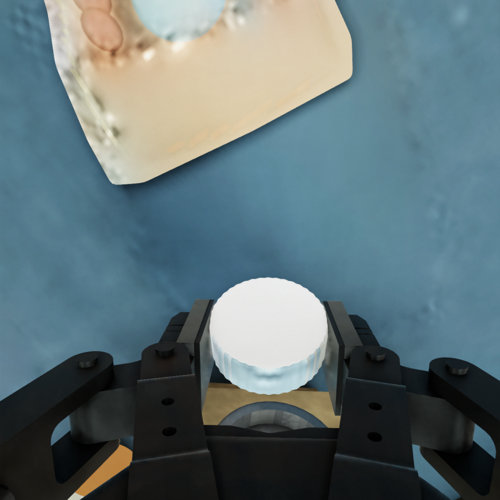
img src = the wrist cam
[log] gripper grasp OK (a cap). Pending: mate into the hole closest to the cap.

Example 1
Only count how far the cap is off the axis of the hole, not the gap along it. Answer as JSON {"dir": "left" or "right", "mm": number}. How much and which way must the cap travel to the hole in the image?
{"dir": "right", "mm": 11}
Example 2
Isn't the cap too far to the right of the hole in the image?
No
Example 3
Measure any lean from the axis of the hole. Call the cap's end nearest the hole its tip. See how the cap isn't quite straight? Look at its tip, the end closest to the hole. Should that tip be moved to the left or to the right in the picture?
Left
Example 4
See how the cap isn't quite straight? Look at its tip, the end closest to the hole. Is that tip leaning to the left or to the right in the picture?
Right
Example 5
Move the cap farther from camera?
No
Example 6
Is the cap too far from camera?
Yes
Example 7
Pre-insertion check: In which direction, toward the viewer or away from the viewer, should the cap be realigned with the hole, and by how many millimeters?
Toward the viewer, 14 mm
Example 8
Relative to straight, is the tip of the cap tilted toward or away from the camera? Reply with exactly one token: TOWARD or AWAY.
AWAY
